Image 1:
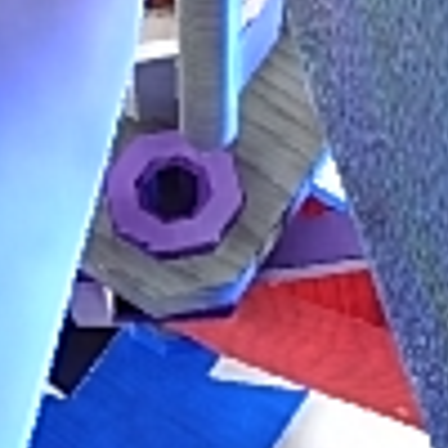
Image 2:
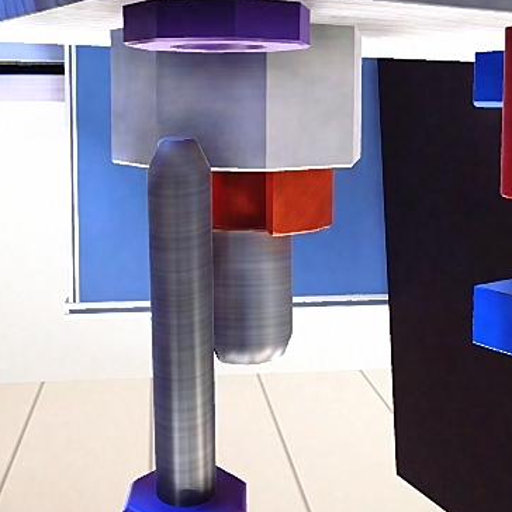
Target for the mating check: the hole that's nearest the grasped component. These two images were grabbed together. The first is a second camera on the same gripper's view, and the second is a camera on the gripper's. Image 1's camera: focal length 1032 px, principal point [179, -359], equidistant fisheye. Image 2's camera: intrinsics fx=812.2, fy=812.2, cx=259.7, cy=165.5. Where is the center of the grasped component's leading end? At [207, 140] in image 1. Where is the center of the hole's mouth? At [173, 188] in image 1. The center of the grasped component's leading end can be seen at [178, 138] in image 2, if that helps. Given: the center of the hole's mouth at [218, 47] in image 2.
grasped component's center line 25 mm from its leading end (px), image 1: [208, 29]
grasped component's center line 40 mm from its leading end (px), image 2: [186, 479]
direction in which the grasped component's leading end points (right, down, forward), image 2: [0.00, -0.99, -0.17]
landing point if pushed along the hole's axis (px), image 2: [177, 48]
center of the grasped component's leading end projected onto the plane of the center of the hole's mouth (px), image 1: [206, 169]
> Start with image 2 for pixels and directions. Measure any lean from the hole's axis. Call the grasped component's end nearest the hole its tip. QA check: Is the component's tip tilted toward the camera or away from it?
The tip is tilted 5° toward the camera.
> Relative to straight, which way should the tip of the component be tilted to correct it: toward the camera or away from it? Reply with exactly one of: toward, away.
away
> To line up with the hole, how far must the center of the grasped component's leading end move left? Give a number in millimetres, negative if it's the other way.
-4
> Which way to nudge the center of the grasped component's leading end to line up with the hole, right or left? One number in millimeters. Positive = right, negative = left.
4
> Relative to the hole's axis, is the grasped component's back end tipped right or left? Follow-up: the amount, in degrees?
right, 1 degree
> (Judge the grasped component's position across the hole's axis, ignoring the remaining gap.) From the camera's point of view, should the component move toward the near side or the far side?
Toward the near side.
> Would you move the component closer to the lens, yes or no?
Yes
